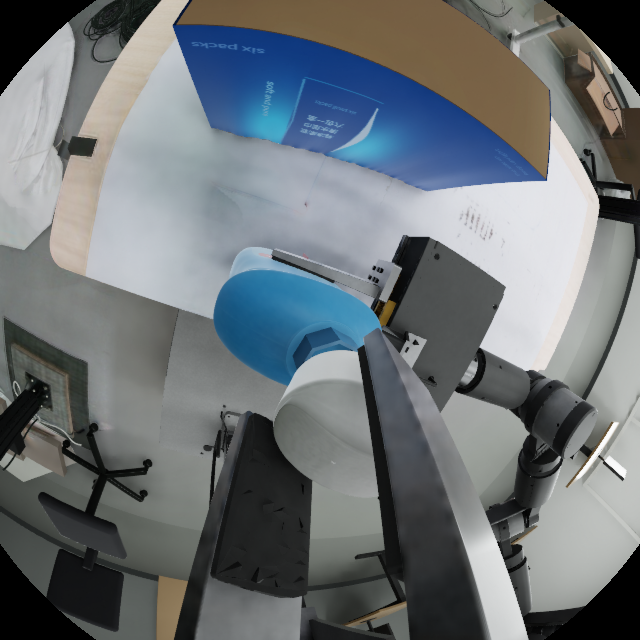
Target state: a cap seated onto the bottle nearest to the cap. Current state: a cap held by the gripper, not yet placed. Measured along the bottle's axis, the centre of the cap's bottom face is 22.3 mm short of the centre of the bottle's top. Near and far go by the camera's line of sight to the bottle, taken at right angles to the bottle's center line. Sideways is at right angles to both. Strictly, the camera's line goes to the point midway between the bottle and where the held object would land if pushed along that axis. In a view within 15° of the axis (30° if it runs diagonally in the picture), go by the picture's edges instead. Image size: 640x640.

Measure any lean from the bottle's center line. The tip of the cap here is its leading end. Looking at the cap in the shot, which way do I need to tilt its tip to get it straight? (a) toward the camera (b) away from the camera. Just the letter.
a
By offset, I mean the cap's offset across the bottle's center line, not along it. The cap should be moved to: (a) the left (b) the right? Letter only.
b
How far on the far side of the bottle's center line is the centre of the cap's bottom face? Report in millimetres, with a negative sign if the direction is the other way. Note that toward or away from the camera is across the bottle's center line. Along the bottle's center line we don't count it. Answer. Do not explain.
-6
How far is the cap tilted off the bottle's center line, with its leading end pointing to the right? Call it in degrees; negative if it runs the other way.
19
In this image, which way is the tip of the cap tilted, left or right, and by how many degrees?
Right, 19 degrees
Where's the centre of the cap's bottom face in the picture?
(343, 399)
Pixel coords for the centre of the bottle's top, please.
(333, 372)
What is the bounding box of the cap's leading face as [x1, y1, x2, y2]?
[289, 350, 397, 438]
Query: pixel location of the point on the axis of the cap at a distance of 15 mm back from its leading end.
(337, 434)
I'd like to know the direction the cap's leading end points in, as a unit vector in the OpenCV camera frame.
[0.15, -0.32, 0.93]
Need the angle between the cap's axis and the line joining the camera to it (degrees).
36
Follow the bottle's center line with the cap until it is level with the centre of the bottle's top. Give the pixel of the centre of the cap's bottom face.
(324, 362)
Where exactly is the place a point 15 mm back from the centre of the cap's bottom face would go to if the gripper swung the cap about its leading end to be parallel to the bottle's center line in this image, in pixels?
(361, 434)
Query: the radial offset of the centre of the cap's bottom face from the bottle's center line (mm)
6
